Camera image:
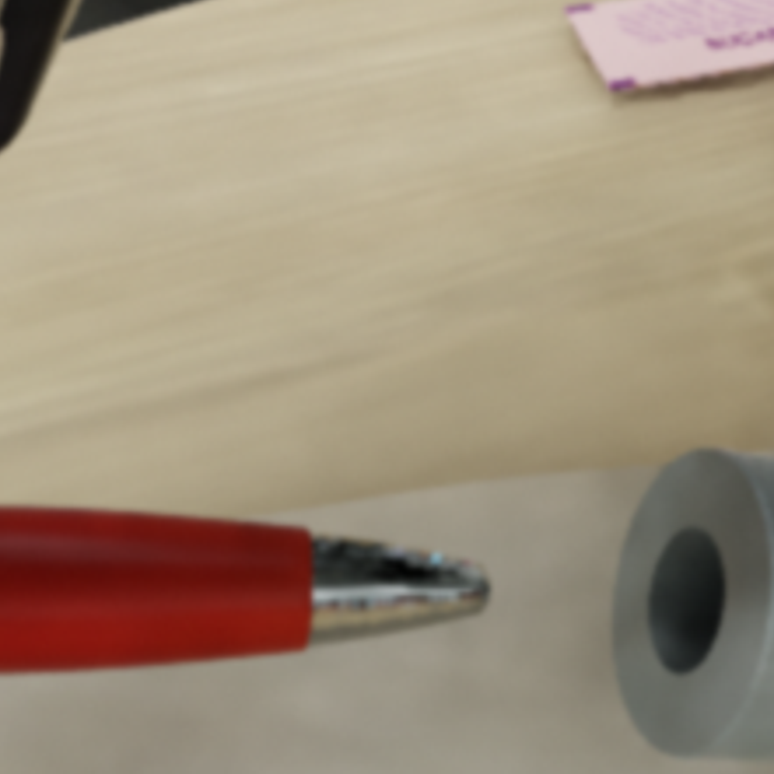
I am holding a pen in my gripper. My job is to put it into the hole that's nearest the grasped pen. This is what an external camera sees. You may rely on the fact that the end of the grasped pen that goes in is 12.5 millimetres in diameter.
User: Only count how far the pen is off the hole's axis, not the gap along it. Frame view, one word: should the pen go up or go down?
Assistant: up
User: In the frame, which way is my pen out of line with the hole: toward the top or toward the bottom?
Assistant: bottom
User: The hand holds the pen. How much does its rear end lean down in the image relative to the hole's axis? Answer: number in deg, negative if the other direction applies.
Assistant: 6
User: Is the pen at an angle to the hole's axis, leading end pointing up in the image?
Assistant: yes
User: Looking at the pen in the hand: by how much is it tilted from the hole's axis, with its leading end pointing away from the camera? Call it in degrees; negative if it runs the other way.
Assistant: -12
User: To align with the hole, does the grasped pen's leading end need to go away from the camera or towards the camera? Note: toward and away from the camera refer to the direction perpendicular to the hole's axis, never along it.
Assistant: towards
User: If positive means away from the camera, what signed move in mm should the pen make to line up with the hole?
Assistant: -5.4 mm
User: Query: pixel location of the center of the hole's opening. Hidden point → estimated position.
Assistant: (685, 600)
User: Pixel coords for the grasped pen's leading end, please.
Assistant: (486, 589)
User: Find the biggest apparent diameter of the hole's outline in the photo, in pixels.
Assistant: 148 px
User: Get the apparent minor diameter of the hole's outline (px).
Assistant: 75 px
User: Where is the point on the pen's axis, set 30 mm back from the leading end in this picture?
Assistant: (111, 589)
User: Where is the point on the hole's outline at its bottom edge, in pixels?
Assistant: (677, 674)
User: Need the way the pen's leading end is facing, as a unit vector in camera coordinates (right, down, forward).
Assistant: [0.93, 0.03, 0.37]
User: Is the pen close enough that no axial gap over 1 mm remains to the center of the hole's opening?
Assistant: no
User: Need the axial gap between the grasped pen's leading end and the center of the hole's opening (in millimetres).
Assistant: 16.8 mm
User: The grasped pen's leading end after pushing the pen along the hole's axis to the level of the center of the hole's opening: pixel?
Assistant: (654, 606)
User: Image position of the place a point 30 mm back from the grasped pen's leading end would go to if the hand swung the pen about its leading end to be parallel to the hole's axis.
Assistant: (121, 551)
